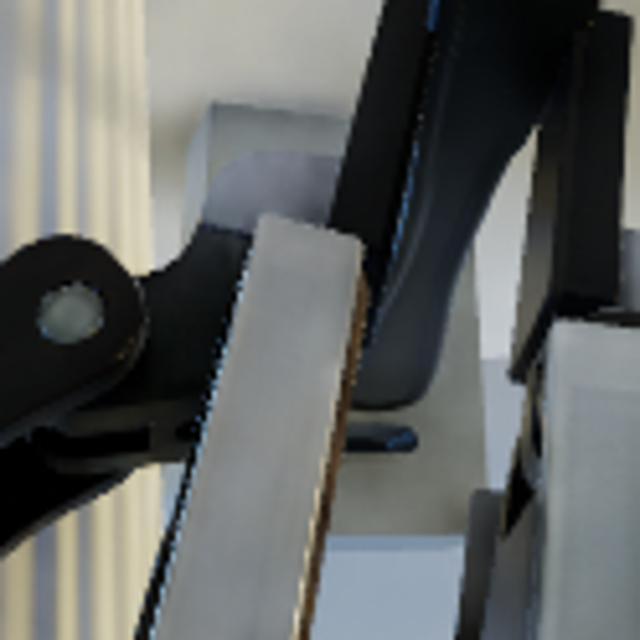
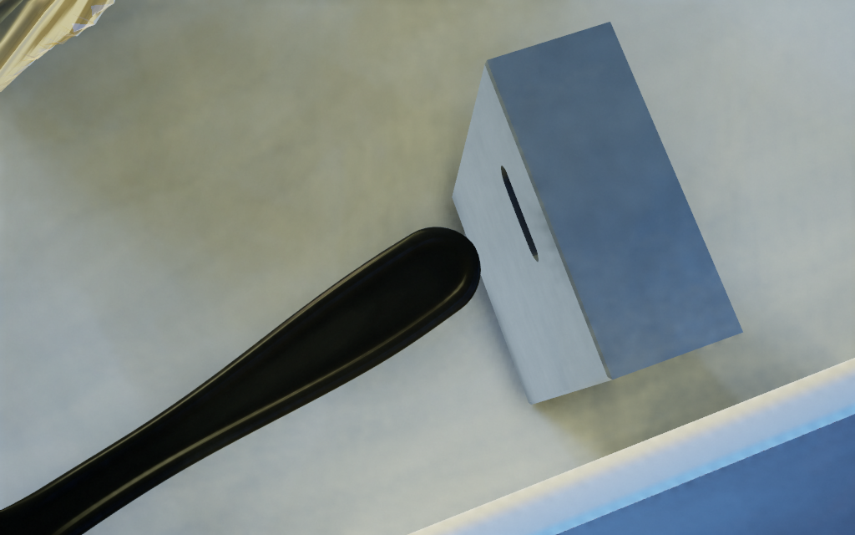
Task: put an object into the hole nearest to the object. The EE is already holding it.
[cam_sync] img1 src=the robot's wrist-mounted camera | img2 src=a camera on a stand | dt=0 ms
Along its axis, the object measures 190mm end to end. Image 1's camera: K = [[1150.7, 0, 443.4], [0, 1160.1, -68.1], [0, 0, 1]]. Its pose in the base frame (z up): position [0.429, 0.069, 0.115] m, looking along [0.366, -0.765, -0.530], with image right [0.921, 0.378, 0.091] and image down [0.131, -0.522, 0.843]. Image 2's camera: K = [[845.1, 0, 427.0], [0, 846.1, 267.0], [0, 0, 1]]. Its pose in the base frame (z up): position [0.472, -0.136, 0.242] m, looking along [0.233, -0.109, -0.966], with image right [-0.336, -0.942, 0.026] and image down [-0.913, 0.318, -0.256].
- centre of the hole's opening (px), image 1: [370, 437]
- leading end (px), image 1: [375, 406]
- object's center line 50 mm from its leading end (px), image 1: [401, 316]
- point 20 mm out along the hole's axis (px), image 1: [403, 418]
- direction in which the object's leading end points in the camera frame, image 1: [-0.13, 0.62, 0.77]
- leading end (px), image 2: [473, 245]
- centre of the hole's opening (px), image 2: [519, 213]
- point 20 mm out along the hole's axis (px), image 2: [429, 243]
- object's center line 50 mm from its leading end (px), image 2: [275, 377]
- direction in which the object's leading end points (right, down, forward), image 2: [0.83, -0.55, 0.06]
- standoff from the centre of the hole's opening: 11 mm
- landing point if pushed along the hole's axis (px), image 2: [520, 229]
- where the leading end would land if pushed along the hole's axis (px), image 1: [358, 417]
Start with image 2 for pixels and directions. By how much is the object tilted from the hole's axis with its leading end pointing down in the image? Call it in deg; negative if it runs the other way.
-15
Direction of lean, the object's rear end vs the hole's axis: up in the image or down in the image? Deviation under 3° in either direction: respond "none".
down
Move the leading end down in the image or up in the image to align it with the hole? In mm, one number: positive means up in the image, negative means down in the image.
+3
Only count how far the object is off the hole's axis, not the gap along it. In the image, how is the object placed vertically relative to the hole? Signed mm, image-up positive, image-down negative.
-3 mm
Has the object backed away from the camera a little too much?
Yes
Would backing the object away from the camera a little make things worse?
Yes
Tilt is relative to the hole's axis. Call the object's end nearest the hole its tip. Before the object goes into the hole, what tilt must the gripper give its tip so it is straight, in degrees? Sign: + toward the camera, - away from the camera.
-2°
